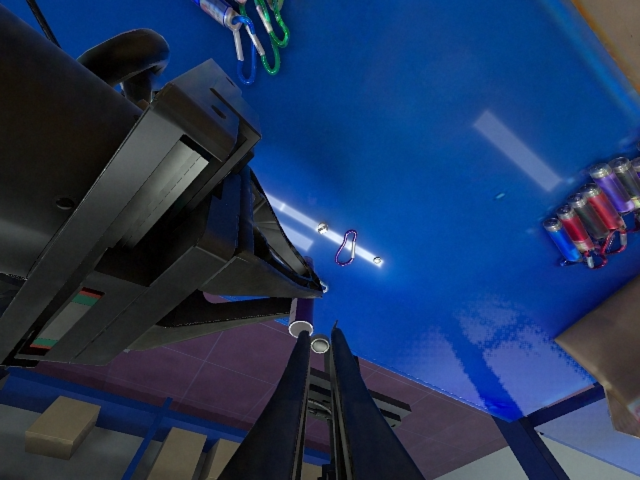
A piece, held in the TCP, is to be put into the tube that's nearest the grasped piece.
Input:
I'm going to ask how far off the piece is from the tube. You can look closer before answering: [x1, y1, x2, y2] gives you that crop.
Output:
[270, 270, 380, 380]
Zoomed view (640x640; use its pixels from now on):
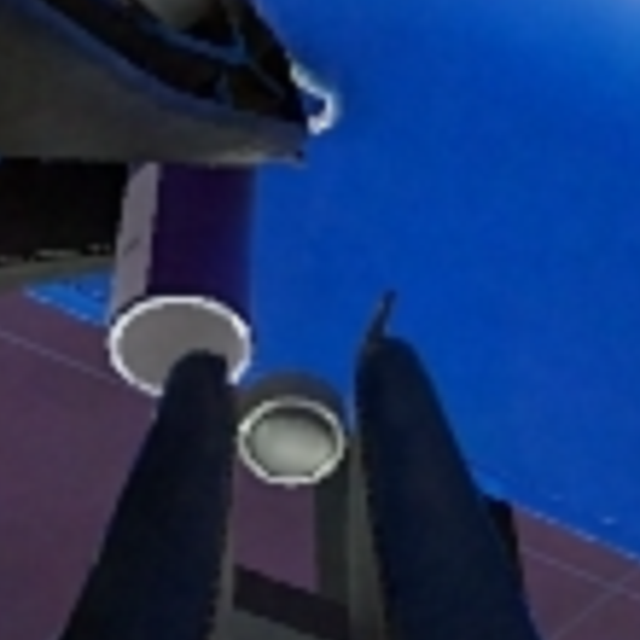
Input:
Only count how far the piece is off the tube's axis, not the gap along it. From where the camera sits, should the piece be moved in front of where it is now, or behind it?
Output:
behind
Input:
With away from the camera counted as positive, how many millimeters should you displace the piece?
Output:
2.8 mm
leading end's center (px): [291, 412]
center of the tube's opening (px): [180, 346]
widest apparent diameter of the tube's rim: 126 px
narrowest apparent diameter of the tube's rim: 88 px
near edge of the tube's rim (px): [181, 301]
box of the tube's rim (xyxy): [118, 301, 243, 390]
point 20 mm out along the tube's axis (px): [159, 577]
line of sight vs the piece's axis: 42.7 deg
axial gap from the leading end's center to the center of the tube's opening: 8.3 mm
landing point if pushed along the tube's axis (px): [291, 327]
